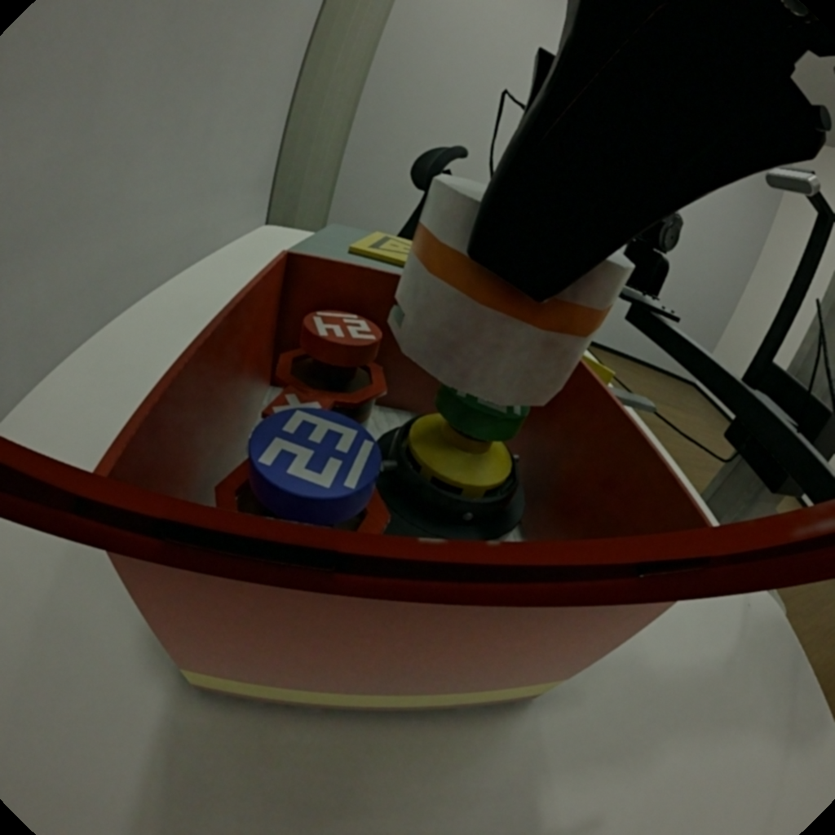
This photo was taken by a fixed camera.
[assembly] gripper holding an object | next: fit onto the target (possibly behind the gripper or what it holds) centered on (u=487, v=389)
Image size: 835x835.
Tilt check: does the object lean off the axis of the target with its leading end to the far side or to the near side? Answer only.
far side
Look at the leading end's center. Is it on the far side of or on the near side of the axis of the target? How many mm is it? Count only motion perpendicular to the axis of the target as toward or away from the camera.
far side, 2.0 mm
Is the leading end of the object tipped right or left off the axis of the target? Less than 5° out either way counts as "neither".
neither
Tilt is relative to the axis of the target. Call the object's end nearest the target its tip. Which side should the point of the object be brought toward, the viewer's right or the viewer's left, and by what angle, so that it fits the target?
The viewer's right, 3°
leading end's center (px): [479, 343]
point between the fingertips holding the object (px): [510, 244]
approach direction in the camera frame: [-0.28, 0.79, 0.54]
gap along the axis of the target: 13.9 mm
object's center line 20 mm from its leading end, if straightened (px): [500, 290]
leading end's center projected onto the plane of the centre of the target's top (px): [465, 377]
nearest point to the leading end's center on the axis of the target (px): [502, 355]
